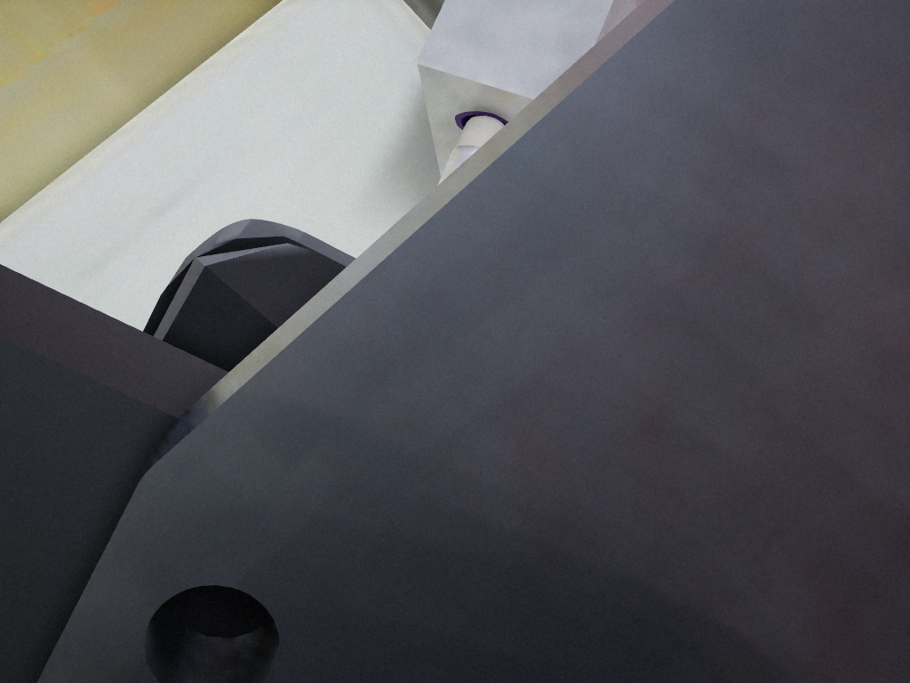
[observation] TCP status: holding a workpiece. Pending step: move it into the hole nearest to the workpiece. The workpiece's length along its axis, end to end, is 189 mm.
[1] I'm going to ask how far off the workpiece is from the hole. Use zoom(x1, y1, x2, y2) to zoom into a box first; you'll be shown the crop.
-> zoom(440, 80, 540, 180)
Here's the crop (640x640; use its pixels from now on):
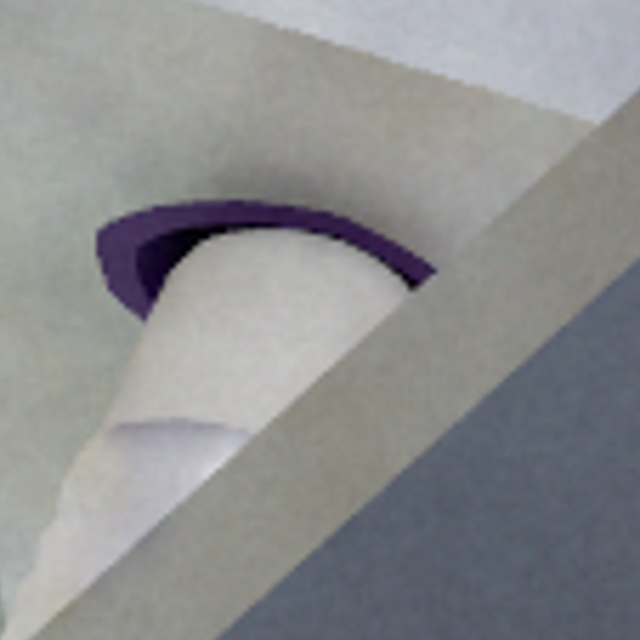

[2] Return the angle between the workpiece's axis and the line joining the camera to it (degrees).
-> 61

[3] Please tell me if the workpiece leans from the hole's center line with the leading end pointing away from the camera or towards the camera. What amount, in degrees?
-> 2° away

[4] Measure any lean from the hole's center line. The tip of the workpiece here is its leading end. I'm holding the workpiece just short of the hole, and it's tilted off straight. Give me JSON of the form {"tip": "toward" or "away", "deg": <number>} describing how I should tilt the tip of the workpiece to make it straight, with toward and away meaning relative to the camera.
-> {"tip": "toward", "deg": 2}

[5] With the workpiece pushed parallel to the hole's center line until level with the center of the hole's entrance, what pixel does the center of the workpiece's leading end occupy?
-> (329, 274)

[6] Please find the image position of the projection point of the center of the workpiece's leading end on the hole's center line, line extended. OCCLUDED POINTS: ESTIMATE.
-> (300, 342)

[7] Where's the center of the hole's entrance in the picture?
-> (309, 322)

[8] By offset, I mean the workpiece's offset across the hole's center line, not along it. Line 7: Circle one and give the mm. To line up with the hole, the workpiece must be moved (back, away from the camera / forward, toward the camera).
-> Back, away from the camera, 2.6 mm

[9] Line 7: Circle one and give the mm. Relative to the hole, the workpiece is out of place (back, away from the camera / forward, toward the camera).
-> Forward, toward the camera, 2.6 mm

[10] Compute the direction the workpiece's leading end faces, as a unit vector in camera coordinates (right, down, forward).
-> [0.37, -0.88, 0.29]

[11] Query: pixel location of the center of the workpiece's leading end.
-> (320, 295)
